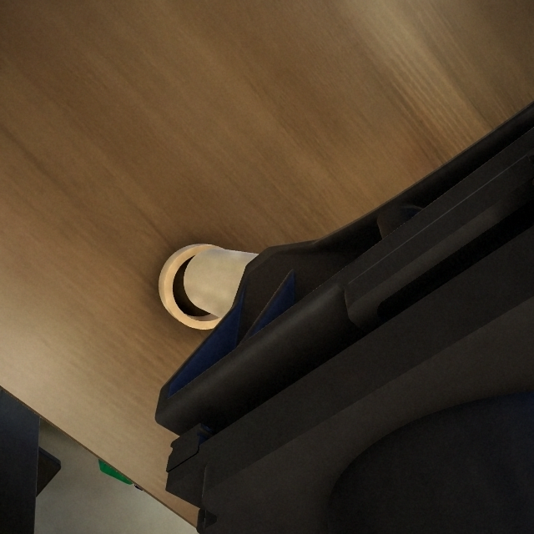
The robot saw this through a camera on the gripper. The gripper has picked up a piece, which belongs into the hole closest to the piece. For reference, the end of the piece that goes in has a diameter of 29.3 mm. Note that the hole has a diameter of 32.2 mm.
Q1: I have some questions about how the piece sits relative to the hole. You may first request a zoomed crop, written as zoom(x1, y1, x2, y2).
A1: zoom(120, 160, 300, 340)
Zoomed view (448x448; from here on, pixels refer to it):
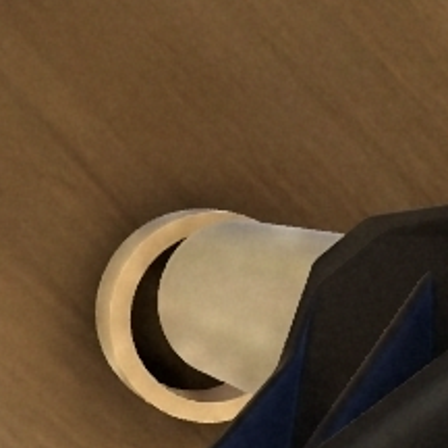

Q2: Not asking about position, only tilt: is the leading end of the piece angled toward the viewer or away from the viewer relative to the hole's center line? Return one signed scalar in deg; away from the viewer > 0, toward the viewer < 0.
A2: -5

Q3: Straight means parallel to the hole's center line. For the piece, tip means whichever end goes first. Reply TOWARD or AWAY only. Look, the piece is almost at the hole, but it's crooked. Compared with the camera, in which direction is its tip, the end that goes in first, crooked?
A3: TOWARD
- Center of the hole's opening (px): (215, 317)
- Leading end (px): (232, 298)
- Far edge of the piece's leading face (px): (299, 323)
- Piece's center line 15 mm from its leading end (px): (262, 307)
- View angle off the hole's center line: 17°
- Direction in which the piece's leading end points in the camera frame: [-0.44, -0.09, 0.89]
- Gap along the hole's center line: 6.6 mm
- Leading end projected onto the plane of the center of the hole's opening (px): (222, 295)
